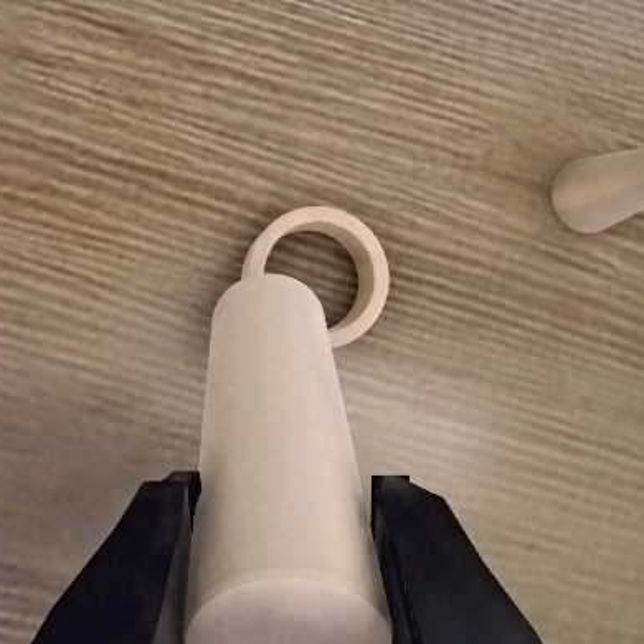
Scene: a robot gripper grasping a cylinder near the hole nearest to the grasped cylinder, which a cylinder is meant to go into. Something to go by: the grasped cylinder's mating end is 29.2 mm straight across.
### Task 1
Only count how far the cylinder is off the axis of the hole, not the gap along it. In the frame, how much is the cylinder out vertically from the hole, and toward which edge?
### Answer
13.3 mm, toward the bottom edge

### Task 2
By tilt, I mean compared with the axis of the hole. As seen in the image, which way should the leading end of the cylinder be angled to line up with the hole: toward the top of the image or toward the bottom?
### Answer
bottom

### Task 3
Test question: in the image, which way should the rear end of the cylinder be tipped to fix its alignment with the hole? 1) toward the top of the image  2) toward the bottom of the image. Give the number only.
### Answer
1

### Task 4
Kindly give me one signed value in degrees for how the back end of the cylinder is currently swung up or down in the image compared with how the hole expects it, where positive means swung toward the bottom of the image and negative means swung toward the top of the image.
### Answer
+31°

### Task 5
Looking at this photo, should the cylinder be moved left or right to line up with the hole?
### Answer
It should be moved right.

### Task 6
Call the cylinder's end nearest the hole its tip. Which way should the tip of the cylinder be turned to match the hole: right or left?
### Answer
Left

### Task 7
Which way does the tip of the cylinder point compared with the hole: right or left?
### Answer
Right
